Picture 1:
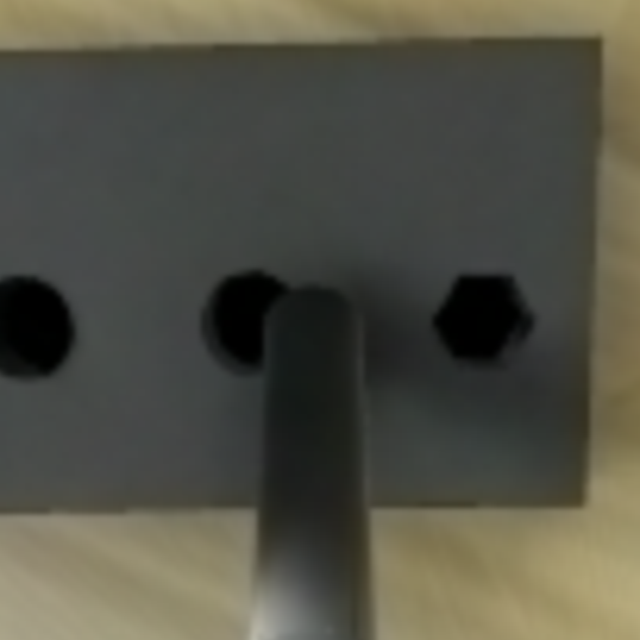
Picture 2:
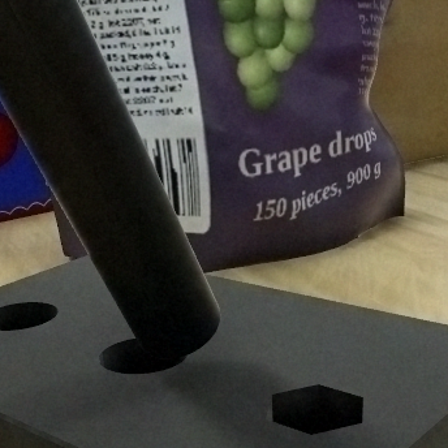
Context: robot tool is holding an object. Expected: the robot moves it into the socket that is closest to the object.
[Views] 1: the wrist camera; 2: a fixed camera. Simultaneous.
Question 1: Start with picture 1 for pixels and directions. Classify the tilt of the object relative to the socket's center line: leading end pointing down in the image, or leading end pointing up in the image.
up
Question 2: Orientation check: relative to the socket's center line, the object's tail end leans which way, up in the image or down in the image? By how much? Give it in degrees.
down, 27°
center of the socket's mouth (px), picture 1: [252, 324]
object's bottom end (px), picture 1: [312, 327]
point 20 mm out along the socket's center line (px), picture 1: [241, 331]
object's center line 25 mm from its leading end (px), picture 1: [313, 416]
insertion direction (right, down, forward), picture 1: [0.04, -0.28, 0.96]
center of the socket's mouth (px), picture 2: [143, 354]
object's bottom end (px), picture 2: [180, 328]
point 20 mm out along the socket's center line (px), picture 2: [133, 249]
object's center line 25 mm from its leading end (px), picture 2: [123, 216]
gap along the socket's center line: 0.74 cm
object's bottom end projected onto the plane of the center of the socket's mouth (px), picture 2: [183, 367]
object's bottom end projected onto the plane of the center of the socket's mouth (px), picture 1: [314, 325]
